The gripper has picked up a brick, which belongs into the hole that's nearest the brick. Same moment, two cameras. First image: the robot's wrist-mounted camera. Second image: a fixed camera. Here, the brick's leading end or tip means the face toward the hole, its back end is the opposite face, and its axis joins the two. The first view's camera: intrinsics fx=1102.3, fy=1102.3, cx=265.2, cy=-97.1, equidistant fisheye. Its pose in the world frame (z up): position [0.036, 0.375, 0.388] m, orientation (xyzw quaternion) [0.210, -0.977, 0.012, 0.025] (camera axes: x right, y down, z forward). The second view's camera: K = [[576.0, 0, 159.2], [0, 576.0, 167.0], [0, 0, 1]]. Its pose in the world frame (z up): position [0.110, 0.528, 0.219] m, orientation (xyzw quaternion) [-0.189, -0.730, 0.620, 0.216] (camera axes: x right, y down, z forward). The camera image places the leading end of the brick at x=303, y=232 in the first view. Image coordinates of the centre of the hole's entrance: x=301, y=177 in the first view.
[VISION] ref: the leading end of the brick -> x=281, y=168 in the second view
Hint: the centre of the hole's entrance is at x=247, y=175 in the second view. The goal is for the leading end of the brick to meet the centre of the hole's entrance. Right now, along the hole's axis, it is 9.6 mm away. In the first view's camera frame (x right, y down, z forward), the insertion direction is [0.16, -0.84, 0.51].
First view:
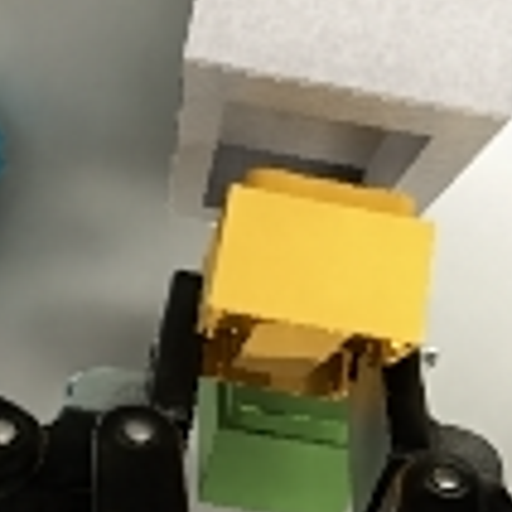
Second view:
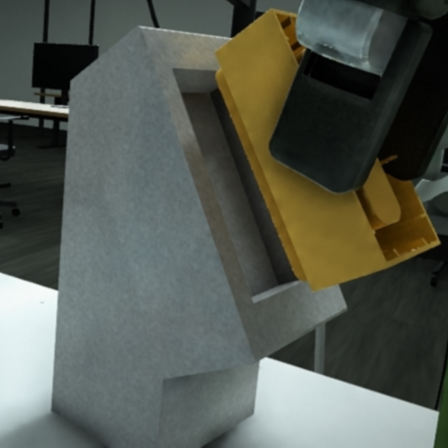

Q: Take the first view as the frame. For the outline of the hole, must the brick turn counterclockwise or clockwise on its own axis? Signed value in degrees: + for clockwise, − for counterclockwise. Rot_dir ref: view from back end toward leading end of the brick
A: -1
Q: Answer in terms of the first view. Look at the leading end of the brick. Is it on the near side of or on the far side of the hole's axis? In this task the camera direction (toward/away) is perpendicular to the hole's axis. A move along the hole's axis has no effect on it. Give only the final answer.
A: far side
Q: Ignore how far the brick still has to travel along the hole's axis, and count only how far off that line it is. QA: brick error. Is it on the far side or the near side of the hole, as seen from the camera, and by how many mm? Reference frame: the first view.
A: Far side, 2.2 mm
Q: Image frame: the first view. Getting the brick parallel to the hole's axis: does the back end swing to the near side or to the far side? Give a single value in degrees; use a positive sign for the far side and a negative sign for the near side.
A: 3
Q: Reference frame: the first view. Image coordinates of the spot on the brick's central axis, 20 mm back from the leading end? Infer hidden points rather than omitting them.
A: x=285, y=340
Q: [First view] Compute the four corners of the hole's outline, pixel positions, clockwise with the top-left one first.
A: x=225, y=99, x=433, y=136, x=356, y=233, x=202, y=205
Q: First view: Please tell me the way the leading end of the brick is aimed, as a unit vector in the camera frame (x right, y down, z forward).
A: [0.16, -0.81, 0.56]
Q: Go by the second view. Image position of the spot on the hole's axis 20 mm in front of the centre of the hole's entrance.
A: x=307, y=147
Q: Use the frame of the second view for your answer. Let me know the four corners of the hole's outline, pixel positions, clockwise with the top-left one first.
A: x=171, y=67, x=242, y=72, x=318, y=275, x=253, y=303
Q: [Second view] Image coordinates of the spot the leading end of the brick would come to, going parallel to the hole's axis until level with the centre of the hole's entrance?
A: x=254, y=181
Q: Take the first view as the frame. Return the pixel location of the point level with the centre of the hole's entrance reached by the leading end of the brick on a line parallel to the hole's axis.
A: x=311, y=182
